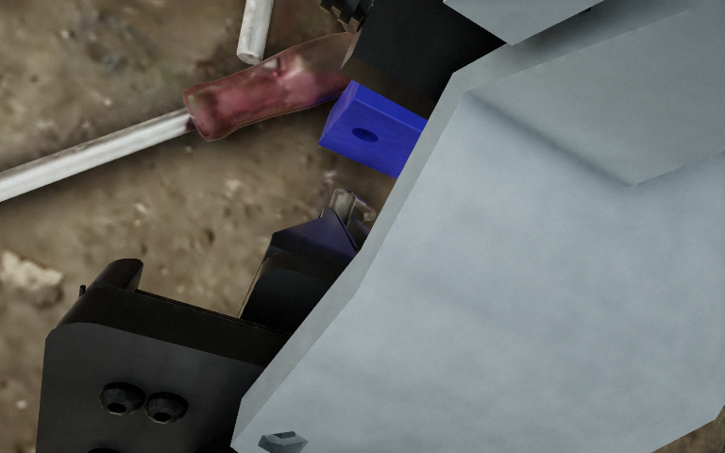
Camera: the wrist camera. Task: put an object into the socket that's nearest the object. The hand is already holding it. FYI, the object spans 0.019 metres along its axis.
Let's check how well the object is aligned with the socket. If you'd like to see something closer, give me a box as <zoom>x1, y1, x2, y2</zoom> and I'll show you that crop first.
<zoom>280, 80, 430, 230</zoom>
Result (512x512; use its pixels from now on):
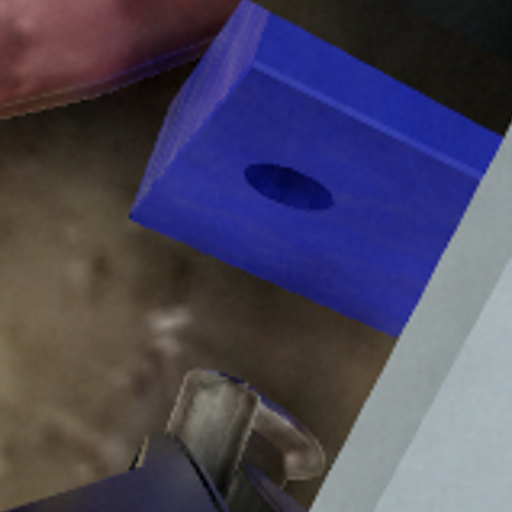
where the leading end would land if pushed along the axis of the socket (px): (286, 208)
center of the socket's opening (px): (288, 187)
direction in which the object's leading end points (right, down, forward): [0.32, -0.93, 0.16]

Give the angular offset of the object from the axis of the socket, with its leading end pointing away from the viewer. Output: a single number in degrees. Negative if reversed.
0
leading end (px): (225, 382)
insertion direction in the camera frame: [0.32, -0.94, 0.15]

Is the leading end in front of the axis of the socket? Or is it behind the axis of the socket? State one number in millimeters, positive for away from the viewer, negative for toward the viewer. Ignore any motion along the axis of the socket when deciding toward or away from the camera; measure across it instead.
7

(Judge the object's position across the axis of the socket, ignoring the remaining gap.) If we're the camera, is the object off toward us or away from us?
away from us
